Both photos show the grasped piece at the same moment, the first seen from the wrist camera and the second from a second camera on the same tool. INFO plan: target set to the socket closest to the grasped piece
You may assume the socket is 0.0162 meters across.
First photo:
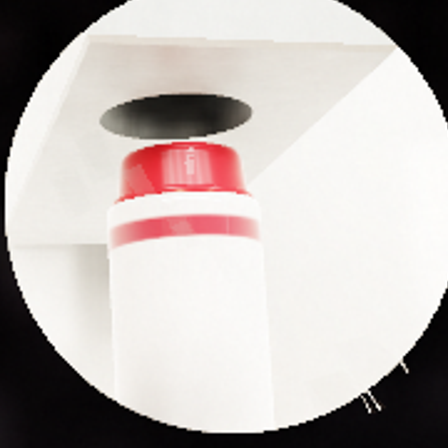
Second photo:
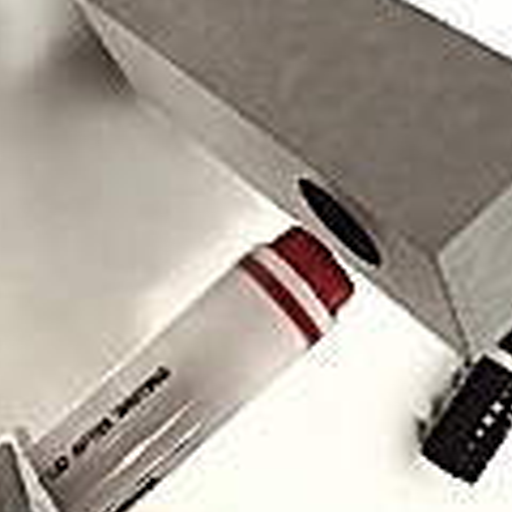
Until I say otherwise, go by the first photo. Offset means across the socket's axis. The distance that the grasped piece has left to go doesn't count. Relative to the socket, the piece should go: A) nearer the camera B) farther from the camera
B

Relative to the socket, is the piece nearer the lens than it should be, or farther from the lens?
Nearer

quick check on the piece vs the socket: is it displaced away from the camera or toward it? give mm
toward the camera, 3.4 mm
